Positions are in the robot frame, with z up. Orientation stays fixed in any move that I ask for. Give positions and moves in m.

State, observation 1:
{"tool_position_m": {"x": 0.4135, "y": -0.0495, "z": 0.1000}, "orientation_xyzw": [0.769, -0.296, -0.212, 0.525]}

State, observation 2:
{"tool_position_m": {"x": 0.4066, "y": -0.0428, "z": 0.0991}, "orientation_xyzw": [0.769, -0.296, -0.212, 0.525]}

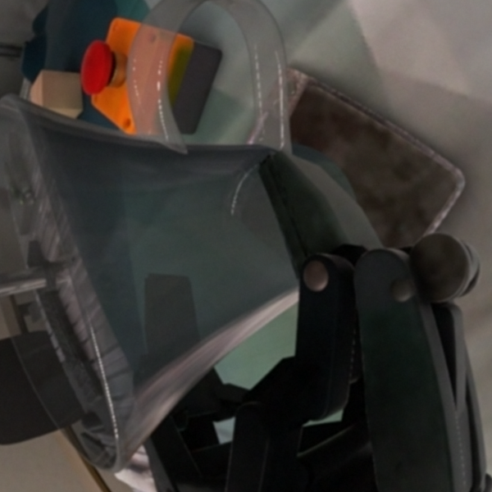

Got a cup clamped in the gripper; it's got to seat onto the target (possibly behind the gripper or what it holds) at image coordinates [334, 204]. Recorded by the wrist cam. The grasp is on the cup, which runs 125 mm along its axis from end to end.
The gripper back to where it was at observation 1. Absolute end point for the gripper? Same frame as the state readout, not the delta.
{"x": 0.4135, "y": -0.0495, "z": 0.1000}

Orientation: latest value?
[0.769, -0.296, -0.212, 0.525]

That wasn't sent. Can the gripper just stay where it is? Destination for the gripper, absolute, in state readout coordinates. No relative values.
{"x": 0.4066, "y": -0.0428, "z": 0.0991}
